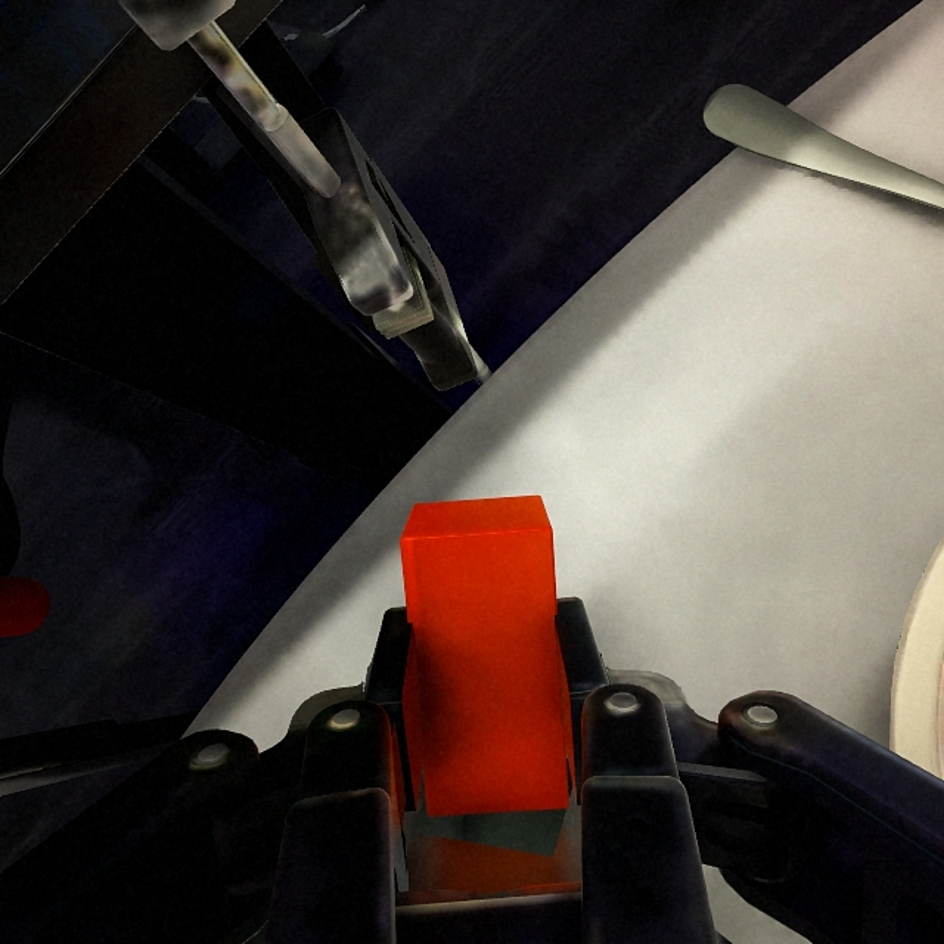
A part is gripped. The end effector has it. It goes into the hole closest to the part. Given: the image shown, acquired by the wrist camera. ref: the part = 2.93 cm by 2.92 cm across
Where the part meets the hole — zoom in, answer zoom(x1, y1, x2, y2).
zoom(190, 364, 770, 944)
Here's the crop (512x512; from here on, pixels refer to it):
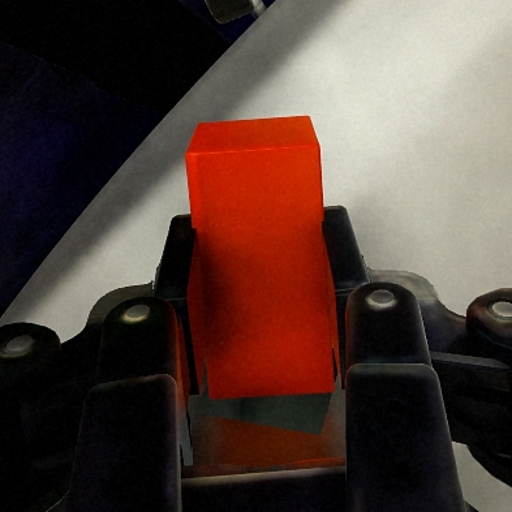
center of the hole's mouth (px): x=273, y=379
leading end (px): x=271, y=360
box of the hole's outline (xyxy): [193, 334, 344, 435]
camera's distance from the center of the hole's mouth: 17.5 cm
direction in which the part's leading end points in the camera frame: [0.08, 0.98, 0.19]
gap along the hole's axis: 1.7 mm
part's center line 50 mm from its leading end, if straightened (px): x=258, y=175
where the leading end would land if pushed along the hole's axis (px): x=271, y=365
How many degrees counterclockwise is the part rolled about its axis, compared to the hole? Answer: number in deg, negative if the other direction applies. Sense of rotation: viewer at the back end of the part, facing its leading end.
17.0
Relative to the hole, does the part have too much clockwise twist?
No.
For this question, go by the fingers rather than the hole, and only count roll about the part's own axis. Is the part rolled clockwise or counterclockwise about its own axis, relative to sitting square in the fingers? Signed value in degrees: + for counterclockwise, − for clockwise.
-0.7
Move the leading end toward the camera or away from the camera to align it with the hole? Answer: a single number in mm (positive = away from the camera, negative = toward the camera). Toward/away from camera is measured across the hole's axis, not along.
-4.9
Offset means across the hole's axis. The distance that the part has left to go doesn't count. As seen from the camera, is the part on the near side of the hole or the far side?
far
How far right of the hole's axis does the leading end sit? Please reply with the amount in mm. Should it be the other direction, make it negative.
-0.2
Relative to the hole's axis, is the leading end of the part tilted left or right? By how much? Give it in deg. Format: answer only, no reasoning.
right, 0.6°
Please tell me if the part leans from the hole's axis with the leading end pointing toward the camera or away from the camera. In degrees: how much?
toward, 4.3°
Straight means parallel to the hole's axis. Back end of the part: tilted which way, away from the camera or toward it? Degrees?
Away from the camera, 4.3°
